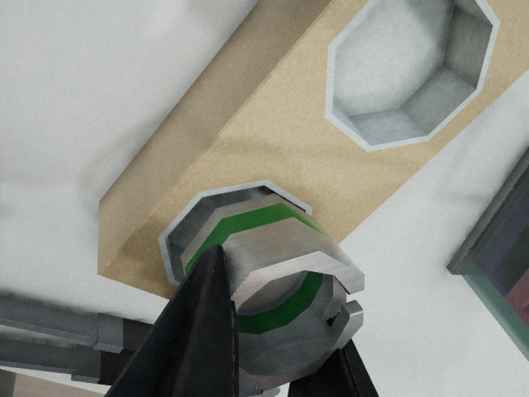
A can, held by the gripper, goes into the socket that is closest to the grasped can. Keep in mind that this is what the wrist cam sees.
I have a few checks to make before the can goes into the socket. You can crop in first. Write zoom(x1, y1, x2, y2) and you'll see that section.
zoom(60, 70, 350, 360)
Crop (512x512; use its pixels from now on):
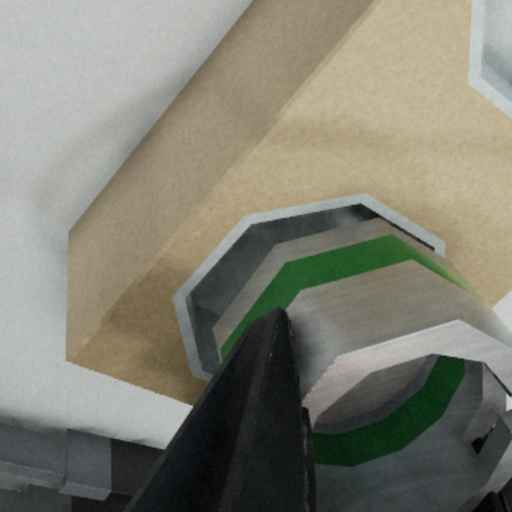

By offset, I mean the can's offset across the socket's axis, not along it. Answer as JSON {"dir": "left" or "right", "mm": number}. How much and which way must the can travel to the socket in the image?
{"dir": "left", "mm": 3}

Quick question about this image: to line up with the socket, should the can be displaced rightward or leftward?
It should be displaced leftward.

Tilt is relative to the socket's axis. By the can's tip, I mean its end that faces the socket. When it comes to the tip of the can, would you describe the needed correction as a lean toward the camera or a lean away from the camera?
Toward

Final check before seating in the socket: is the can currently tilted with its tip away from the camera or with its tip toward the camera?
It is tilted with its tip 7.6° away from the camera.

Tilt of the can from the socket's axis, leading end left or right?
Left

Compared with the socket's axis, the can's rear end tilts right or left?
Right
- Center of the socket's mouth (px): (316, 309)
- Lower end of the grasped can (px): (340, 333)
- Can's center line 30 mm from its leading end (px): (408, 452)
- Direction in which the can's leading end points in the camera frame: [-0.34, -0.46, 0.82]
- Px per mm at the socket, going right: 5.7
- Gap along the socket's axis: 7 mm
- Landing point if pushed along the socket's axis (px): (331, 305)
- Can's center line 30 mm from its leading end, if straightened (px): (388, 479)
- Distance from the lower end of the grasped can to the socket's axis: 3 mm
